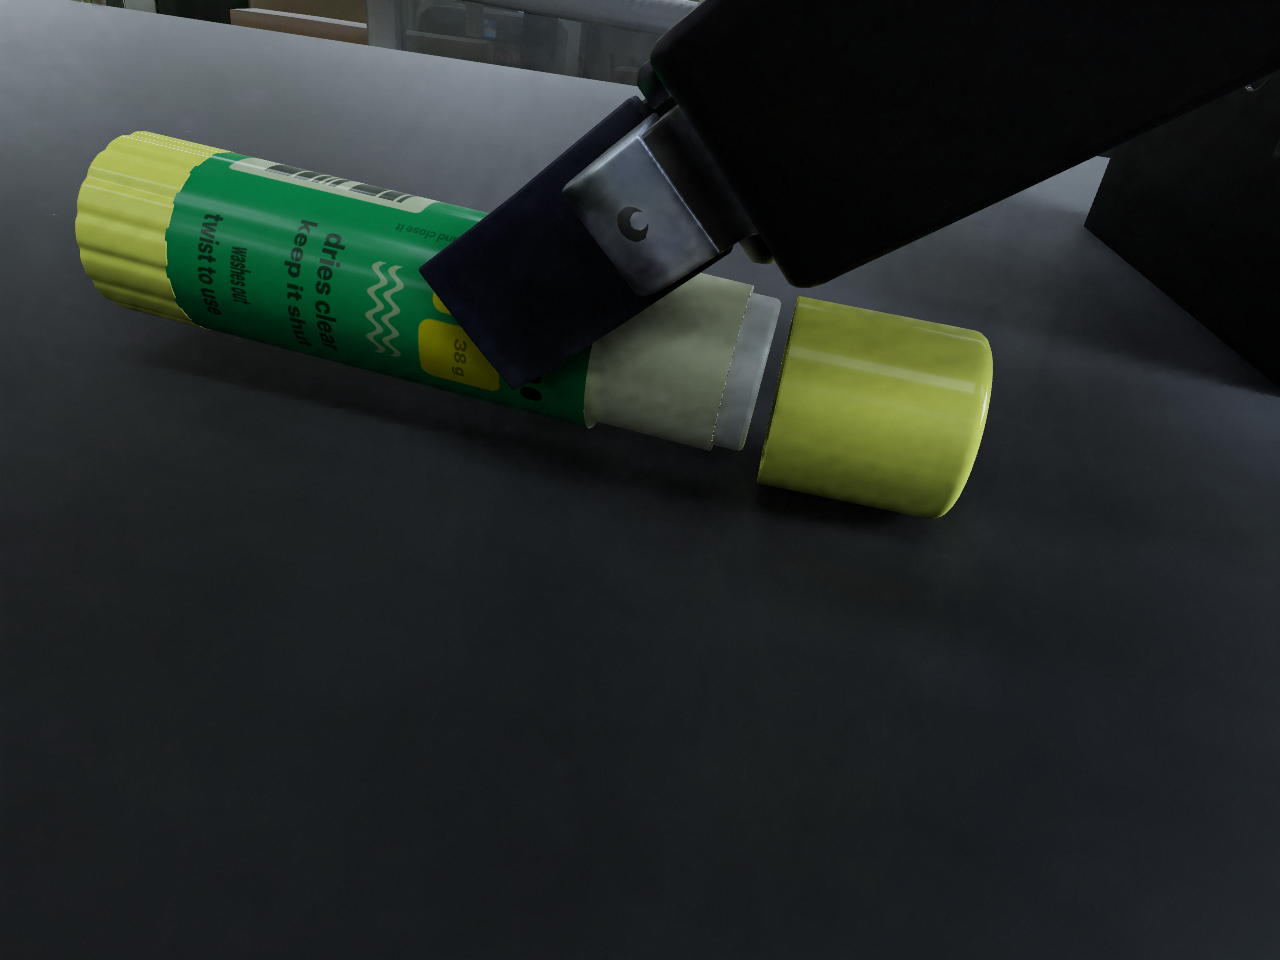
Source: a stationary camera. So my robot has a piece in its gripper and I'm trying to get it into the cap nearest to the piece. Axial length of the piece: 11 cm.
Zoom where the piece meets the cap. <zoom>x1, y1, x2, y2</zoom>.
<zoom>240, 80, 960, 800</zoom>
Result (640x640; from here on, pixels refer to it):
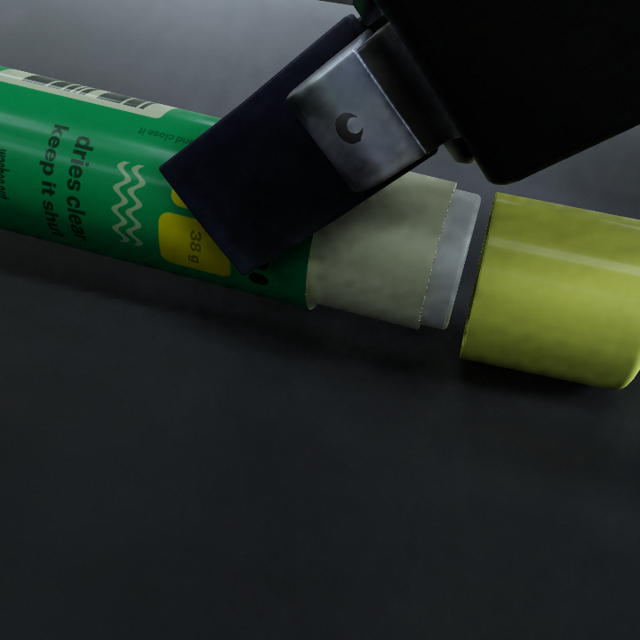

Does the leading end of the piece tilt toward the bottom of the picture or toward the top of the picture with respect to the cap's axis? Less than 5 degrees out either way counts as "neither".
neither
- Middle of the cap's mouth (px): (477, 276)
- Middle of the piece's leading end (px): (464, 264)
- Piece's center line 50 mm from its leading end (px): (202, 198)
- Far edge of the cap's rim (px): (476, 275)
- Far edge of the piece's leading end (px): (463, 264)
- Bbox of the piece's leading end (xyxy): [446, 195, 482, 330]
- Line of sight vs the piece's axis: 90 degrees
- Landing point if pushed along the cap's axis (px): (479, 267)
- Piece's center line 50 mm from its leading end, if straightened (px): (200, 211)
